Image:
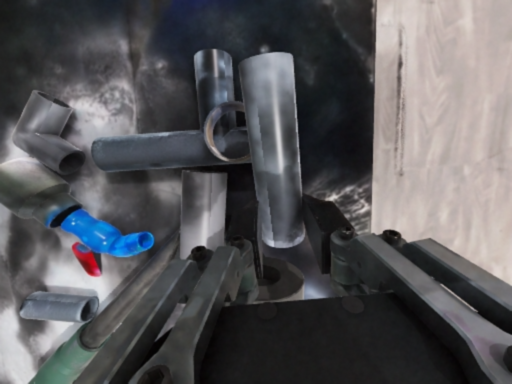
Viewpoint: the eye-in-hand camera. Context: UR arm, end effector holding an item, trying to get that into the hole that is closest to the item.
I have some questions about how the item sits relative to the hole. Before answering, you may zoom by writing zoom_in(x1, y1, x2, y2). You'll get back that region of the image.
zoom_in(150, 80, 440, 370)
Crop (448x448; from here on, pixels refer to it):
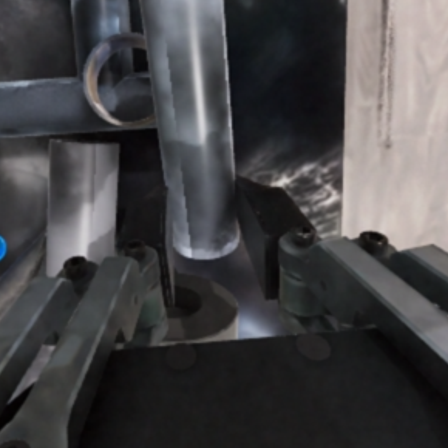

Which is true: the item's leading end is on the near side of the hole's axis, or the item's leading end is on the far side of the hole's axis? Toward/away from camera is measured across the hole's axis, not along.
near side

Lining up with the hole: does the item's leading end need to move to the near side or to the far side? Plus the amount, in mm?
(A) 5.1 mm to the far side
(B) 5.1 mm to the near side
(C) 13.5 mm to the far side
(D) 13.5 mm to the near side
A

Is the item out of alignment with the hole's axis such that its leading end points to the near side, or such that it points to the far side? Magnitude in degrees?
12° to the far side

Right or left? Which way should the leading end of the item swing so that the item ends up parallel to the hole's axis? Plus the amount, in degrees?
7° left

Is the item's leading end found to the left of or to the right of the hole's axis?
right

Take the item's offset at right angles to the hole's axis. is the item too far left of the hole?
no

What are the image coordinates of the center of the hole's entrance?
[171, 300]

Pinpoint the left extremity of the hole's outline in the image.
[139, 298]

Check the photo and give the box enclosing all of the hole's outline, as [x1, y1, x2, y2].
[139, 285, 202, 318]

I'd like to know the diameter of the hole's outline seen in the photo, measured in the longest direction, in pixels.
63

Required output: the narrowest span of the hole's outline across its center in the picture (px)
32

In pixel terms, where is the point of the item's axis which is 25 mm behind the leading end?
[200, 184]

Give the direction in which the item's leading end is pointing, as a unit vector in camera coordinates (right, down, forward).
[0.13, 0.94, 0.32]

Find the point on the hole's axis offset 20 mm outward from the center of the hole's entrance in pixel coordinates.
[171, 257]

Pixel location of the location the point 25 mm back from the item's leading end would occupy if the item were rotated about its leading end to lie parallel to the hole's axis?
[207, 181]

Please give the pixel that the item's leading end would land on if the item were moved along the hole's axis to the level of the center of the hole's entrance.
[204, 307]
